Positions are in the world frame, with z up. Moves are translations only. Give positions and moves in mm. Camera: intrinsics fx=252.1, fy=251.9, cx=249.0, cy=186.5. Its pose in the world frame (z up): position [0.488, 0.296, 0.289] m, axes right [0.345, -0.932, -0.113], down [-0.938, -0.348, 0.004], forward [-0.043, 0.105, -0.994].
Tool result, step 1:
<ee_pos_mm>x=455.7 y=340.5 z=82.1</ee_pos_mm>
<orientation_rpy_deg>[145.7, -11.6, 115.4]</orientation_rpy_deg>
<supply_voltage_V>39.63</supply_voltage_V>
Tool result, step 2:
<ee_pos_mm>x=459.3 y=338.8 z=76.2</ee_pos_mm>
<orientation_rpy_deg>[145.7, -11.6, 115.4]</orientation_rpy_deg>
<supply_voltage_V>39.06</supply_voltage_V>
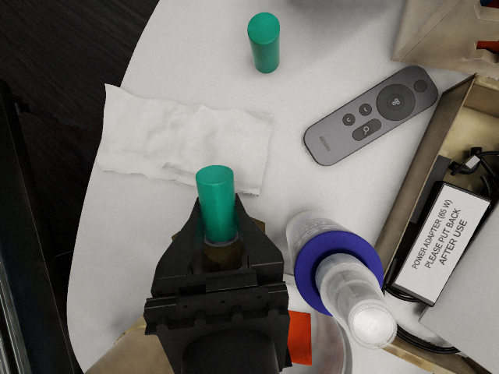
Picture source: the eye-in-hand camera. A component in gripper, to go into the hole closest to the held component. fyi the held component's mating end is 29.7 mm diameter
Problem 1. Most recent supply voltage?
39.06 V
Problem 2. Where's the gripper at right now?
x=459.3 y=338.8 z=76.2
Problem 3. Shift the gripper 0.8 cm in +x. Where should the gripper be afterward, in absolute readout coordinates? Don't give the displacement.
x=467.3 y=338.8 z=76.2
